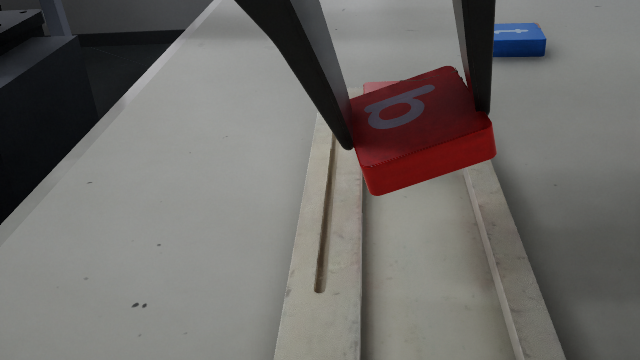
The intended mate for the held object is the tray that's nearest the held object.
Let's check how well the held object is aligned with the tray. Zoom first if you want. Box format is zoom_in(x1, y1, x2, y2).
zoom_in(230, 0, 590, 360)
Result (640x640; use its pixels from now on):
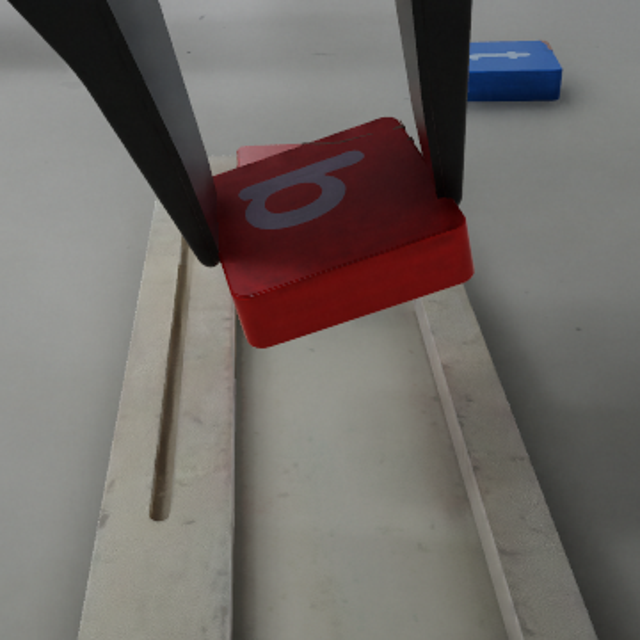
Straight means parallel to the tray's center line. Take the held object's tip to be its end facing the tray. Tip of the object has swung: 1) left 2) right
2
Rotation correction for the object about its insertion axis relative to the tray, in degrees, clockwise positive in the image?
+10
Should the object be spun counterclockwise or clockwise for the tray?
Clockwise
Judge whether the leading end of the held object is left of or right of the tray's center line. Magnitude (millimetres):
Left, 1.8 mm
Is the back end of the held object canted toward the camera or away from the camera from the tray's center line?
Toward
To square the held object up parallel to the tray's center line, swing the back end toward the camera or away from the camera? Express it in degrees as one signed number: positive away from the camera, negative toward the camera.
12
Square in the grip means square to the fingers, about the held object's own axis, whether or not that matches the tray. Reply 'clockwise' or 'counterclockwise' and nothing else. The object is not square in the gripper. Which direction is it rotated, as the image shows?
counterclockwise
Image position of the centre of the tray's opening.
(343, 416)
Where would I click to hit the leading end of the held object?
(333, 251)
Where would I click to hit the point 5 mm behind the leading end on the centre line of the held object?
(326, 224)
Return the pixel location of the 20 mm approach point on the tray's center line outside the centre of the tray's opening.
(345, 303)
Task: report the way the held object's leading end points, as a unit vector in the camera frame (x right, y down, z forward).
[0.30, 0.74, 0.60]
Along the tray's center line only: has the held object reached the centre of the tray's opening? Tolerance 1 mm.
No
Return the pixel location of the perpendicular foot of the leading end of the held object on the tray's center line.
(346, 251)
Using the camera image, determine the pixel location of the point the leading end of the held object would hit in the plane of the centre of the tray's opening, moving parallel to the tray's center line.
(331, 416)
